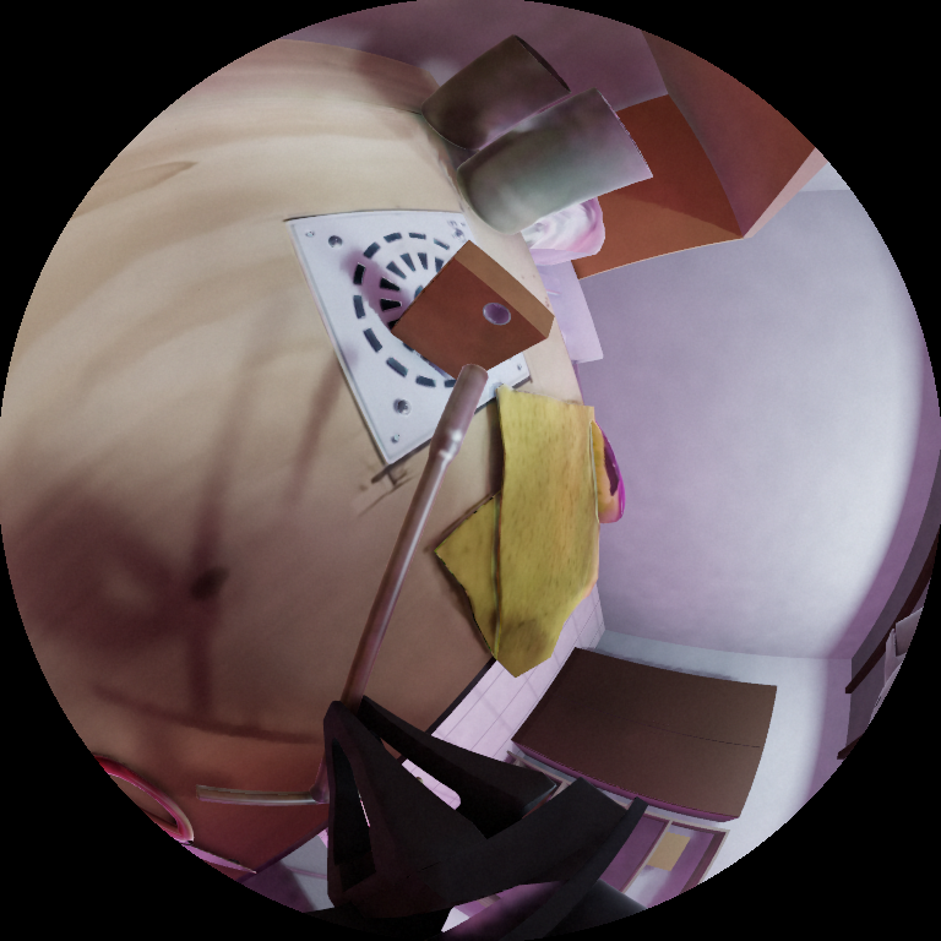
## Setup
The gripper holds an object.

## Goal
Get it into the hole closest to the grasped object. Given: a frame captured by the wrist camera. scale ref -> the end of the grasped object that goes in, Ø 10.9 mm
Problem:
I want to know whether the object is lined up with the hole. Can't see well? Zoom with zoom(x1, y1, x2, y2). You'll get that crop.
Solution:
zoom(380, 250, 600, 470)
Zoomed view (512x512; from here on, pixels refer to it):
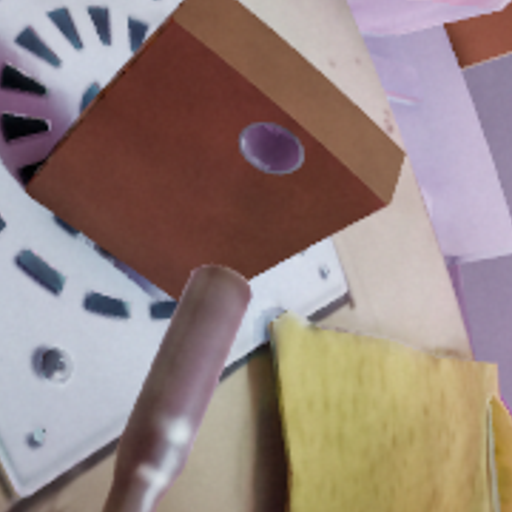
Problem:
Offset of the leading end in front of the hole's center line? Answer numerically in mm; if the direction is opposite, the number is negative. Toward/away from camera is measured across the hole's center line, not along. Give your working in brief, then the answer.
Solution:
Leading end at [223, 280], hole at [271, 149]
Gap along the axis ≈ 34.6 mm
Pushed straight in, it lands at [281, 155]
Its miss has a component of 1.2 px away from the viewer
Scale that way ≈ 3.64 px/mm
Offset = 1.2 / 3.64 = 0.3 mm
Answer: -0.3
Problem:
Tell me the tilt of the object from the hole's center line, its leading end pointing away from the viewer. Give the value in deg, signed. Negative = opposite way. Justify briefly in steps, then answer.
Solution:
If it were straight, the object would be seen about 53° from end-on
It's seen about 62° from end-on
Its rear end leans 62 - 53 = 9° away from the viewer, so its leading end points toward the viewer
Answer: -9
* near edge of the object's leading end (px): [230, 266]
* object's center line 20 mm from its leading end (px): [180, 382]
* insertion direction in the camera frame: [0.34, -0.88, 0.34]
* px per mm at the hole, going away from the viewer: 3.6
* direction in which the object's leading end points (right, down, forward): [0.35, -0.92, 0.19]
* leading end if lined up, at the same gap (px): [211, 273]
